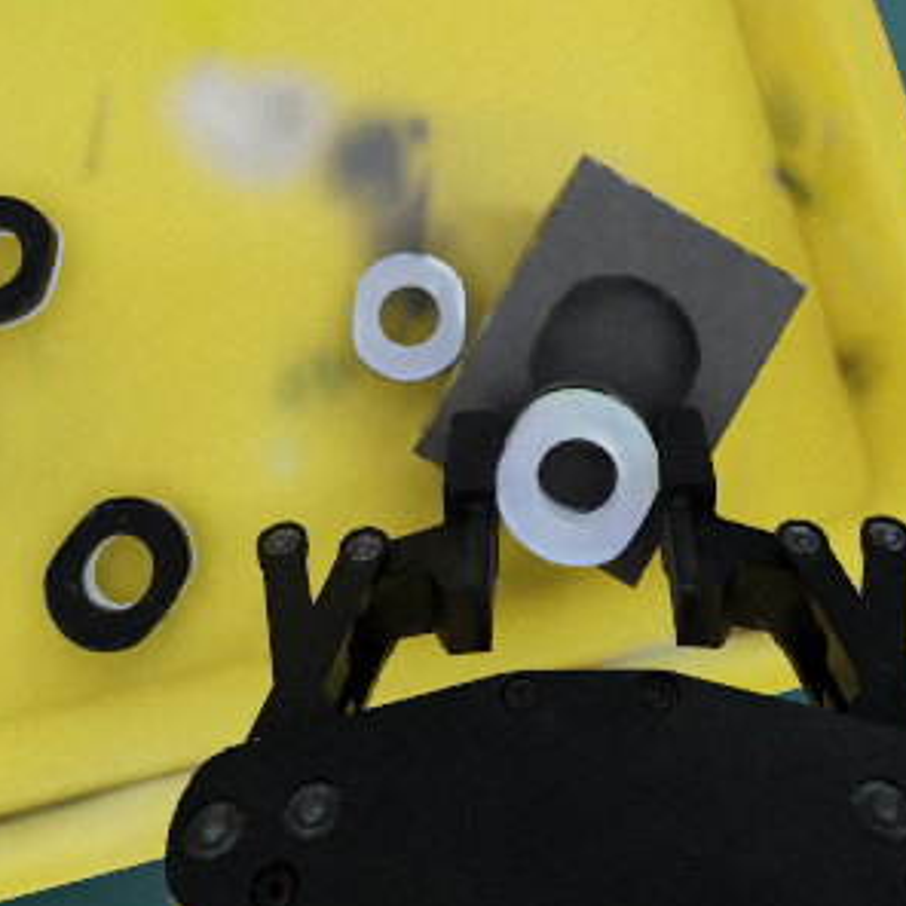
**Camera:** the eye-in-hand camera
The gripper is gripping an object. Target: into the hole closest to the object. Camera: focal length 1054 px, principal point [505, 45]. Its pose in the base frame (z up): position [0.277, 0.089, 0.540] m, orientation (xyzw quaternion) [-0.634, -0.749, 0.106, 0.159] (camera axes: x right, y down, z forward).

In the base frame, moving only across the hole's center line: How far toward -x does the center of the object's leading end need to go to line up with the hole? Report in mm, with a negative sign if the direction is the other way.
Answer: 15
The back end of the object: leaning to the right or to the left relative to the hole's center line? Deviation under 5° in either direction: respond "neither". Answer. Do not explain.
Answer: neither
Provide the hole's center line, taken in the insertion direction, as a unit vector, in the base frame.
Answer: [-0.33, 0.10, -0.94]
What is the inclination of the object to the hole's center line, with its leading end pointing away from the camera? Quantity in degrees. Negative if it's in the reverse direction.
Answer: -1
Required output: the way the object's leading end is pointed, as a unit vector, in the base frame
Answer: [-0.33, 0.09, -0.94]
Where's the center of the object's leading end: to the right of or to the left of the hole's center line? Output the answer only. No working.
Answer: Left
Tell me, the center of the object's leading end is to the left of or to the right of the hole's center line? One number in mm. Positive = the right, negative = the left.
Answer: -8
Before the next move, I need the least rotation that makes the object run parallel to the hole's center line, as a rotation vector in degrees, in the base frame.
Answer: [1, 0, 0]
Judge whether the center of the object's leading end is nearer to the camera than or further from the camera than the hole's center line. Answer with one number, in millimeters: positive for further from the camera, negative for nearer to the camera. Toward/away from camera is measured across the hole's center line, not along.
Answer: 15
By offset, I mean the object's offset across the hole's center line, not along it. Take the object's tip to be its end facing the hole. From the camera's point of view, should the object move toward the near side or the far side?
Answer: Toward the near side.
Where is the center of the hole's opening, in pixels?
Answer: [613, 362]
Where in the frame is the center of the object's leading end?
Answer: [575, 460]
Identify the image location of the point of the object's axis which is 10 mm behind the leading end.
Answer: [577, 481]
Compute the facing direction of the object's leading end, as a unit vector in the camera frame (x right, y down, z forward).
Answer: [0.04, 0.05, 1.00]
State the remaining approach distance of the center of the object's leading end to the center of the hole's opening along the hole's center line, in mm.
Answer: Hard to tell when looking along the axis: roughly 1 to 21 mm. A look from the side would help.
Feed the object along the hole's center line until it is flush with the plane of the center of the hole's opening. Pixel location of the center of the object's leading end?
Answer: [575, 452]
